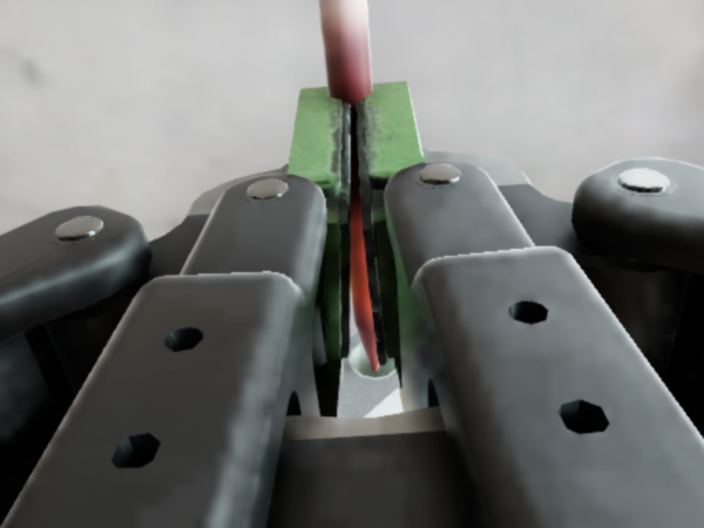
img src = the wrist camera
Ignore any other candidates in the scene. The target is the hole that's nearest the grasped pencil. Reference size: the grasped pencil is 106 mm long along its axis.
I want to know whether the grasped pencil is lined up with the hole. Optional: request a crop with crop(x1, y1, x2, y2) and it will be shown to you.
crop(270, 250, 470, 450)
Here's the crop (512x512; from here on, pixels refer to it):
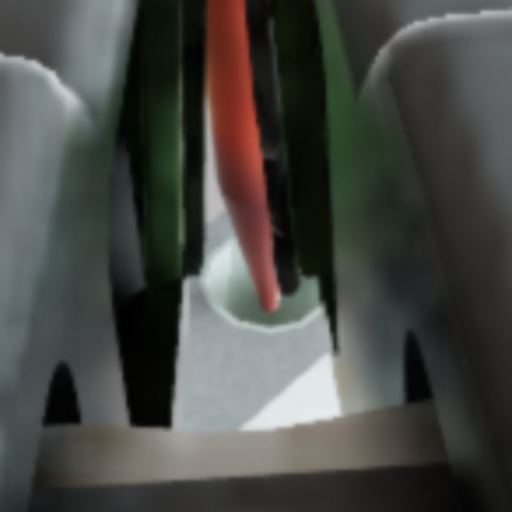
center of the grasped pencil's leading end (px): (269, 308)
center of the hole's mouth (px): (265, 281)
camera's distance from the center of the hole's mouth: 15.4 cm
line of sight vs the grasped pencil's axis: 39°
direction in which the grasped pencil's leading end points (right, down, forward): [0.08, 0.75, 0.66]
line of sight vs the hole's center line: 43°
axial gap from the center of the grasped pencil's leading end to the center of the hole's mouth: 1.2 mm
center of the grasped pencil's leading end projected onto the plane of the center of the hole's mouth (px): (268, 317)
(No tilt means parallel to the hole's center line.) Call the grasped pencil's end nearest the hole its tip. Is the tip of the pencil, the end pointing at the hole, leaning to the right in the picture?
Yes
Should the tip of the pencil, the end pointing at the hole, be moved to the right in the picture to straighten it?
No
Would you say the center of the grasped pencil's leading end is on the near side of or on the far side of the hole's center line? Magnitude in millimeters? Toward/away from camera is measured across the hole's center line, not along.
4.3 mm to the near side
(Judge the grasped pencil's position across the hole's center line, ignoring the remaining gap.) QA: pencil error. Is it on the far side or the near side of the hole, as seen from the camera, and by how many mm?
Near side, 4.3 mm
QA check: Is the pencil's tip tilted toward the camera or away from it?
The tip is tilted 4° away from the camera.
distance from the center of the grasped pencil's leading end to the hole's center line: 4.4 mm
